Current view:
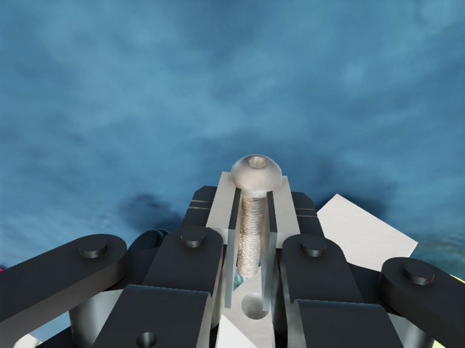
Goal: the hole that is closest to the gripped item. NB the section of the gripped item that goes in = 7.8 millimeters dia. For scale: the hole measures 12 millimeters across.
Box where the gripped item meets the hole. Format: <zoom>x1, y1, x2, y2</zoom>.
<zoom>150, 188, 310, 348</zoom>
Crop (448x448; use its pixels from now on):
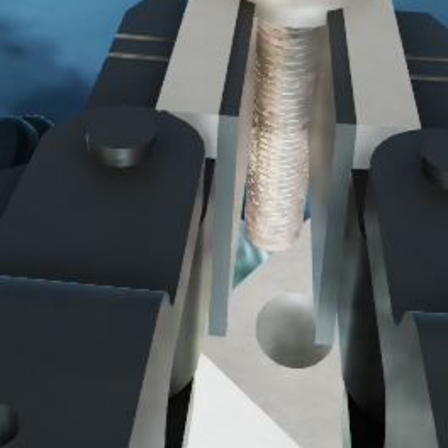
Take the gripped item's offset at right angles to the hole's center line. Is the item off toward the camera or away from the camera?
away from the camera
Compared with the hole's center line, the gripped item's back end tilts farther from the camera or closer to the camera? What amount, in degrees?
0°
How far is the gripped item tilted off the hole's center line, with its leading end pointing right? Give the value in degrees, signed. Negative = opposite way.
+1
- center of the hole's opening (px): (295, 329)
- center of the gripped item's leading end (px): (272, 229)
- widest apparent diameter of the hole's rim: 81 px
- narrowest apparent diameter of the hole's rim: 74 px
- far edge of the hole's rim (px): (299, 293)
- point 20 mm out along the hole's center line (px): (306, 260)
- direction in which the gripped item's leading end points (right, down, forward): [-0.02, 0.73, 0.69]
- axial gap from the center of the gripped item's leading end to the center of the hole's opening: 24 mm
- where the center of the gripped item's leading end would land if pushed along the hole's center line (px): (263, 314)
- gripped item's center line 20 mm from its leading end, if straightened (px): (282, 141)
